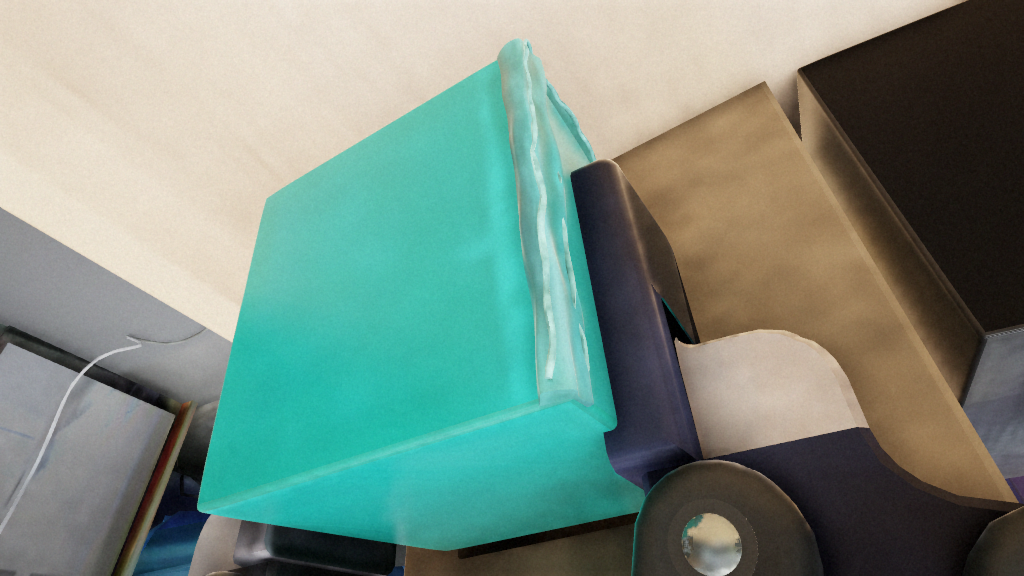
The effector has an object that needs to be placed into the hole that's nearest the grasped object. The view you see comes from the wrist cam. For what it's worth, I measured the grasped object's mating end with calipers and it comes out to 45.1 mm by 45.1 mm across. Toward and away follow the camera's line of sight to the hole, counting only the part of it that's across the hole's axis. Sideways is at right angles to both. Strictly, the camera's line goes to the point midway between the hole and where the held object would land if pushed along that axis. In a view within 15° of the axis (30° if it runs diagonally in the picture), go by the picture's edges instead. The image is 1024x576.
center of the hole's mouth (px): (563, 398)
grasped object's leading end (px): (550, 385)
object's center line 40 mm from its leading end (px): (394, 276)
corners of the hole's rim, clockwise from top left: (464, 335), (658, 254), (726, 504), (457, 559)
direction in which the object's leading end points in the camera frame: [0.51, 0.45, 0.74]
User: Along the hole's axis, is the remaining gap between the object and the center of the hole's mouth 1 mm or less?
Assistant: no
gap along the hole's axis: 8.9 mm
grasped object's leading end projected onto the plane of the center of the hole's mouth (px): (575, 405)
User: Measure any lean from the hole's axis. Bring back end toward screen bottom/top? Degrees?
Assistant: Toward screen top, 2°
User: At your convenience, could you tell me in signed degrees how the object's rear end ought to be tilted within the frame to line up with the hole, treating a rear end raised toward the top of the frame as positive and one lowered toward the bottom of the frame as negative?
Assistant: +2°
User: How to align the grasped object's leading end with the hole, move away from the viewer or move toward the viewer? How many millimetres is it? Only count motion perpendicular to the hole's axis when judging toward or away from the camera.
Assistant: away, 2.9 mm
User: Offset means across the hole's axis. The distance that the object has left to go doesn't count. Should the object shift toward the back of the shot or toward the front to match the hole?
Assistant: Toward the back
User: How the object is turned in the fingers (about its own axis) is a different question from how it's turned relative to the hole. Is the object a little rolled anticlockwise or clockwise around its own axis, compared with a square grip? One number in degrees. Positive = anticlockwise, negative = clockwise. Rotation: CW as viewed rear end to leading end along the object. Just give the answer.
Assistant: 1
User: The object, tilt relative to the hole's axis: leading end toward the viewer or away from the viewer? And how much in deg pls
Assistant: away, 7°
